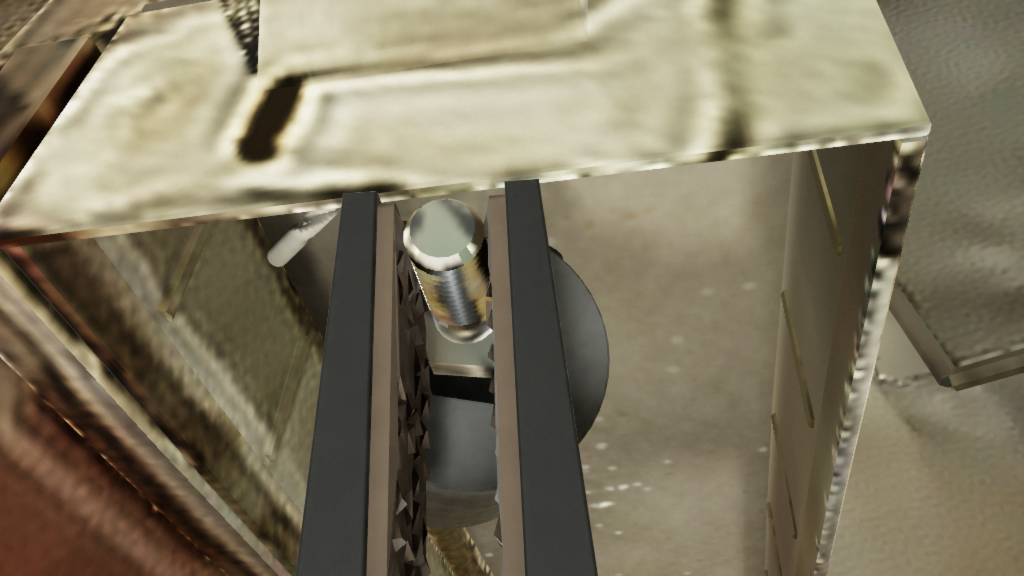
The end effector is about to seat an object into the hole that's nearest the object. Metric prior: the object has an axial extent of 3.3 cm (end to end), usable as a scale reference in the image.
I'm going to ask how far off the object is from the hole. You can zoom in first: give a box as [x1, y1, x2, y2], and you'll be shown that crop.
[280, 220, 580, 520]
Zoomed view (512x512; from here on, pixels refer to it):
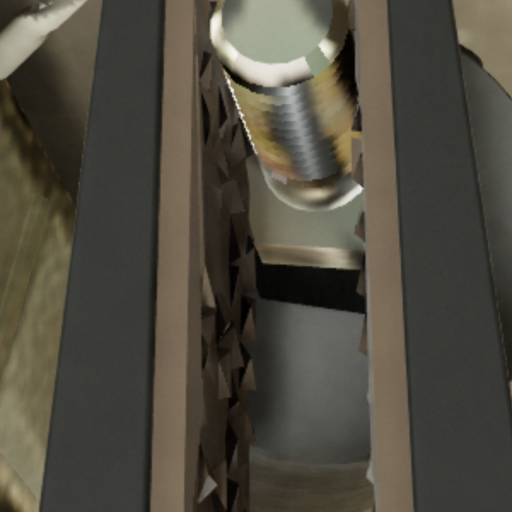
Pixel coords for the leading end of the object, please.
(325, 184)
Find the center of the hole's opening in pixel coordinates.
(327, 217)
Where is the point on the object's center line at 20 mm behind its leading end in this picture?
(299, 93)
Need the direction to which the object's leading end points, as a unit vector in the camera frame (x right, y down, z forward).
[0.06, 0.40, 0.92]
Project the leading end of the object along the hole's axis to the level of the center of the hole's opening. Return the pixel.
(317, 213)
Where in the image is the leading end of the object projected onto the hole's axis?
(336, 188)
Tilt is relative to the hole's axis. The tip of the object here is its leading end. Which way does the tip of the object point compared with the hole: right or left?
Right
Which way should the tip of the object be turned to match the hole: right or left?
Left
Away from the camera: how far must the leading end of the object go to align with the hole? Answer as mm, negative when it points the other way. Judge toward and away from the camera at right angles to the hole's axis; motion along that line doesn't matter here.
0
